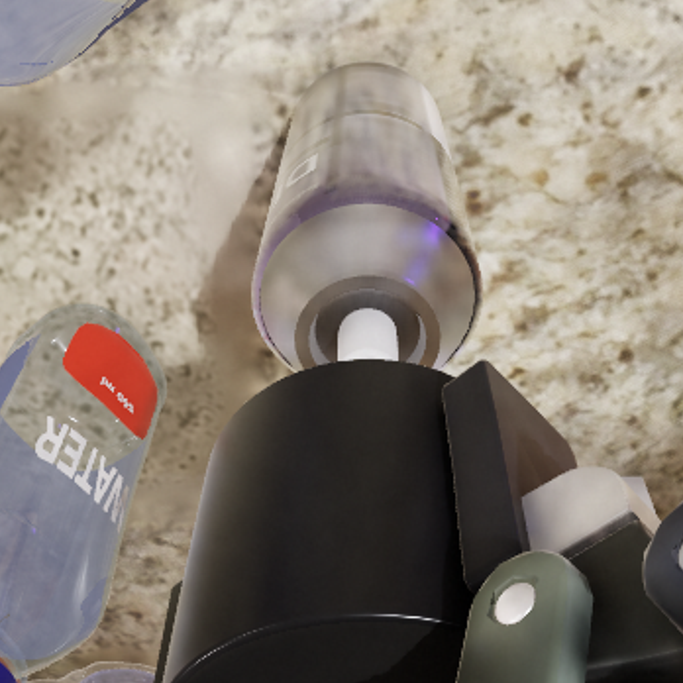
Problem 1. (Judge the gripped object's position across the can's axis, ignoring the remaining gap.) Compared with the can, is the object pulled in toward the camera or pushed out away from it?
Pulled in
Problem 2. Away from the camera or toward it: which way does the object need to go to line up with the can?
away
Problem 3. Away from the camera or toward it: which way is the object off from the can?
toward
